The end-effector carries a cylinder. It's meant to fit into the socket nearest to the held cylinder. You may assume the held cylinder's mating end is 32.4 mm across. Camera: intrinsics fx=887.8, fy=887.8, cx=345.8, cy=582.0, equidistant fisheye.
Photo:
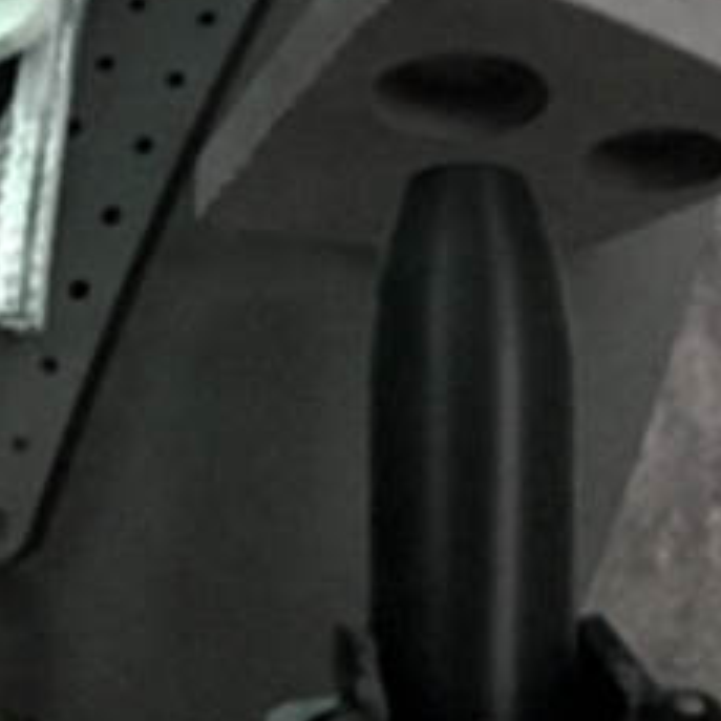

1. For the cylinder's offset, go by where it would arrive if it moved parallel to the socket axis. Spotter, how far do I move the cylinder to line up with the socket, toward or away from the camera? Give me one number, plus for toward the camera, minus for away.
+2.5 mm

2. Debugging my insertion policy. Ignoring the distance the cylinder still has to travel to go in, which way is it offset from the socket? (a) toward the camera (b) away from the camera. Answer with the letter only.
b

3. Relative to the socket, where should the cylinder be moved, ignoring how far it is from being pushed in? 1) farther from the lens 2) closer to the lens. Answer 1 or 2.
2

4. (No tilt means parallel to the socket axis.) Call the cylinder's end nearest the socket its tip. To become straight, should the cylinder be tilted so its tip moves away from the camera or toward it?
It should be tilted so its tip moves away from the camera.

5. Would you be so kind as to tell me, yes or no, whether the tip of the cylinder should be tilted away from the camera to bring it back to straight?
Yes

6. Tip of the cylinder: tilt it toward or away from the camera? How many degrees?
Away, 4°
